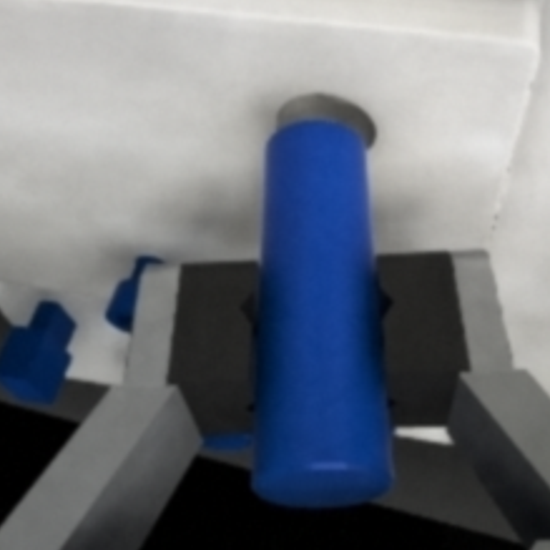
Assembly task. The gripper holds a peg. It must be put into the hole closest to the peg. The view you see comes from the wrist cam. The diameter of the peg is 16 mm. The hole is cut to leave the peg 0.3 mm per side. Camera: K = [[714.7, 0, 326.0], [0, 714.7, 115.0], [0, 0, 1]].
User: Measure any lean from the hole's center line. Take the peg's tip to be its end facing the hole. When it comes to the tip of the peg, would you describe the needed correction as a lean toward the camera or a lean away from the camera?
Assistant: Toward
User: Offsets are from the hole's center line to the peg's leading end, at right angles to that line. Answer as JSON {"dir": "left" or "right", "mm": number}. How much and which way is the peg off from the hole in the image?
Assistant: {"dir": "left", "mm": 1}
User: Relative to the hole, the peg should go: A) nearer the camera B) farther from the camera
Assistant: B
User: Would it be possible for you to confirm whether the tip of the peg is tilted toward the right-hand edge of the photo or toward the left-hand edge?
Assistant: It is tilted toward the left-hand edge.
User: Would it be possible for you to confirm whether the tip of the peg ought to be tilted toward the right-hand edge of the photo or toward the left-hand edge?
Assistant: It ought to be tilted toward the right-hand edge.
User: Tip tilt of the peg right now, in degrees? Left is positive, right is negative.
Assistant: +11°
